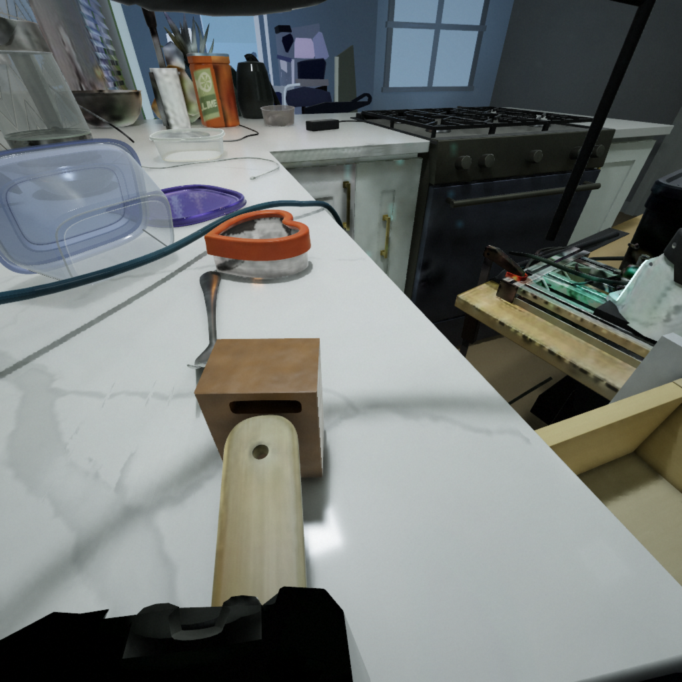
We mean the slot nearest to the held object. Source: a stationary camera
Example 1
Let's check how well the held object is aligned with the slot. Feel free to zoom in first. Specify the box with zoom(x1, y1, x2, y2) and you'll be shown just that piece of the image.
zoom(150, 360, 380, 590)
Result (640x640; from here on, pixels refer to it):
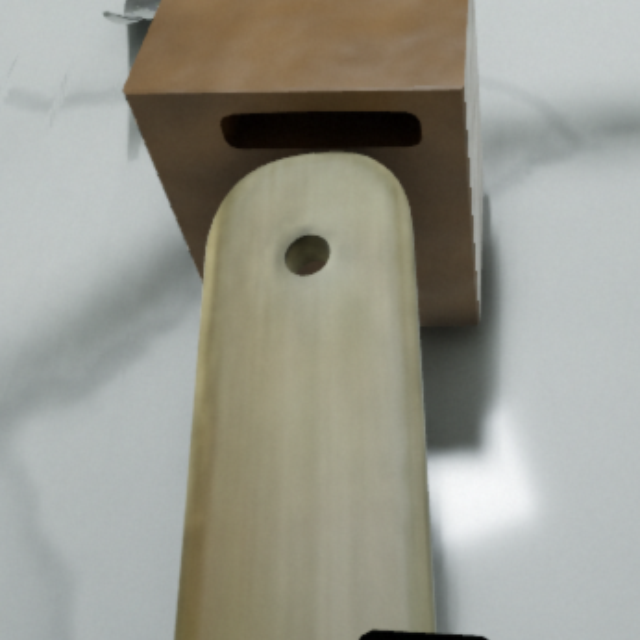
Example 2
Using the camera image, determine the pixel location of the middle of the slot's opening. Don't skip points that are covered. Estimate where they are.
(321, 130)
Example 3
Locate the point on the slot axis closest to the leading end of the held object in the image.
(318, 145)
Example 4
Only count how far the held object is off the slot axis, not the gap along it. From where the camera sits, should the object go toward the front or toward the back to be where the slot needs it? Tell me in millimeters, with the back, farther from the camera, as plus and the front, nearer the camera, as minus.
-4 mm
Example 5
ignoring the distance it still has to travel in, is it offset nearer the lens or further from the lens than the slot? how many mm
further from the lens, 4 mm
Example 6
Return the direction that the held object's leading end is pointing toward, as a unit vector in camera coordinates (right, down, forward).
[-0.17, -0.64, 0.75]
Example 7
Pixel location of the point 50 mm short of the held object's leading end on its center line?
(306, 531)
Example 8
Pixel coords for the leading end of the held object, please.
(312, 161)
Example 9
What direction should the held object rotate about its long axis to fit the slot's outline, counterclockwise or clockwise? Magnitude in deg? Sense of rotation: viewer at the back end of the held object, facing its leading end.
0°
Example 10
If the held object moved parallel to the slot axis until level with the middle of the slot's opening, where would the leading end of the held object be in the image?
(315, 146)
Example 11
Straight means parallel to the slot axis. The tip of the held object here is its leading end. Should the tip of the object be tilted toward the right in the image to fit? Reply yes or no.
yes
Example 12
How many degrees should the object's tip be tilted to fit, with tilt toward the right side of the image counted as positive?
8°
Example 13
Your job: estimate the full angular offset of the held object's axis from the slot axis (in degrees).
9°
